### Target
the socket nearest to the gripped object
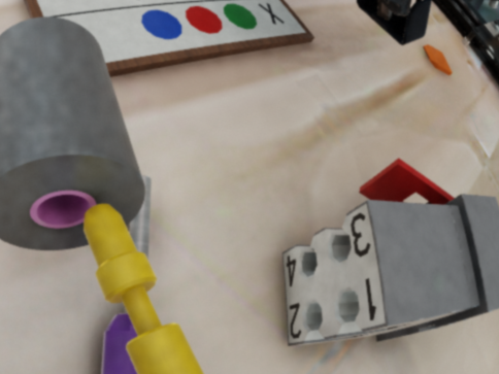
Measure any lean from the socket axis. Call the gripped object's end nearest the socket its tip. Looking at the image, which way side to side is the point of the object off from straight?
Left
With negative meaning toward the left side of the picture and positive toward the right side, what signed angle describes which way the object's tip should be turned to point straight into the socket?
+9°
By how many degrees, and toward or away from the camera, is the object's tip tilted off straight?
4 degrees, toward the camera.
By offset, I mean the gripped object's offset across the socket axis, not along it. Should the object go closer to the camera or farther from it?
Farther
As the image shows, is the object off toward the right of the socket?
Yes
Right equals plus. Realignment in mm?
-6 mm
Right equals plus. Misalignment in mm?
6 mm
